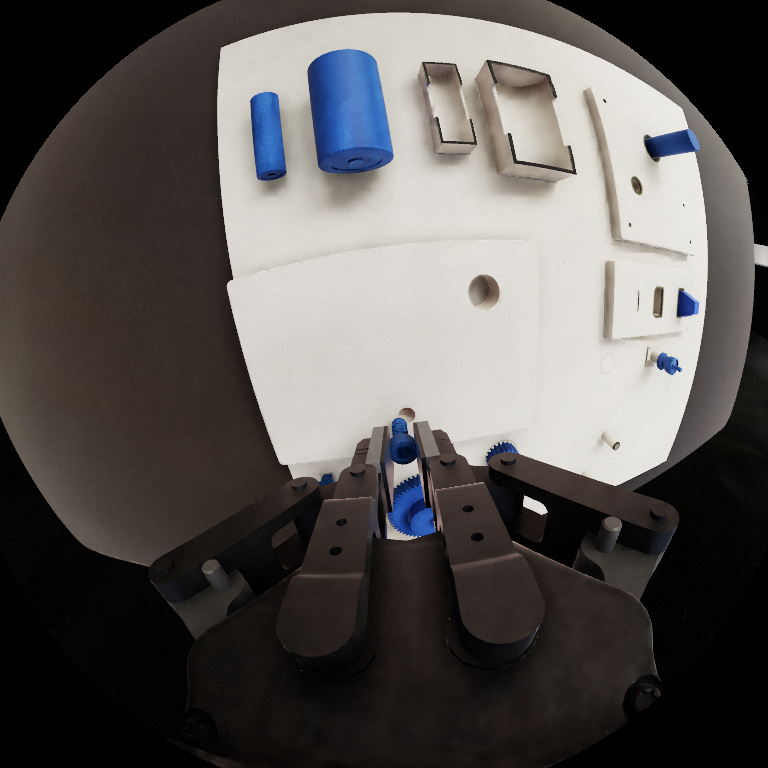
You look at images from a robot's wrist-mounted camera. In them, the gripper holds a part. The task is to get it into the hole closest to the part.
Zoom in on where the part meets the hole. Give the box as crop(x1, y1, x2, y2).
crop(330, 390, 430, 490)
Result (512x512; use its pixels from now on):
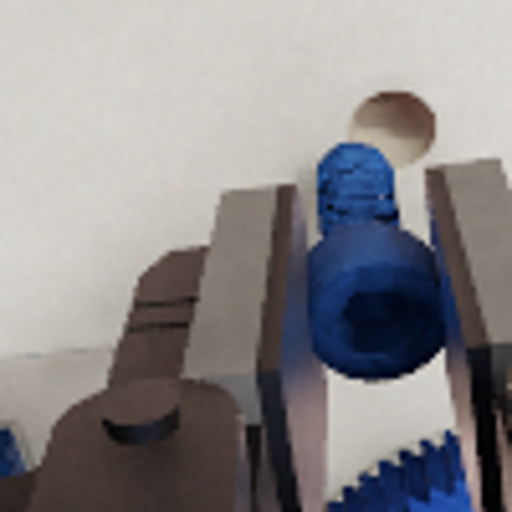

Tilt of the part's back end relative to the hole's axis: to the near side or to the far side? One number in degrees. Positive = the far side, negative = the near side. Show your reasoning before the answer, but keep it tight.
Leading end at (354, 175)
20 mm back along its center line: (370, 278)
If it were straight, that would be at (376, 289)
The difference has a component of 11.6 px to the near side
At about 8.96 px/mm, that's 11.6 / 8.96 = 1.3 mm
Its back end leans asin(1.3 / 20) = 4° that way, so its leading end points to the far side
Answer: -4

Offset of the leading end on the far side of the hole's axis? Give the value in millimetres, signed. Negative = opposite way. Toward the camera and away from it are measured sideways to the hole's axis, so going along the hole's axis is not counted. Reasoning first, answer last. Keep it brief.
Leading end at (354, 175), hole at (392, 131)
Gap along the axis ≈ 1.5 mm
Pushed straight in, it lands at (353, 168)
Its miss has a component of 26.9 px to the far side
Scale that way ≈ 8.41 px/mm
Offset = 26.9 / 8.41 = 3.2 mm
Answer: +3.2

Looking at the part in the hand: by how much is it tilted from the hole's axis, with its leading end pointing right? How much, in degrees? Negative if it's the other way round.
+1
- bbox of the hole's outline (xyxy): [347, 92, 435, 169]
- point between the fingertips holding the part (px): (374, 306)
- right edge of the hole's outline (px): (436, 122)
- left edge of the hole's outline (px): (348, 141)
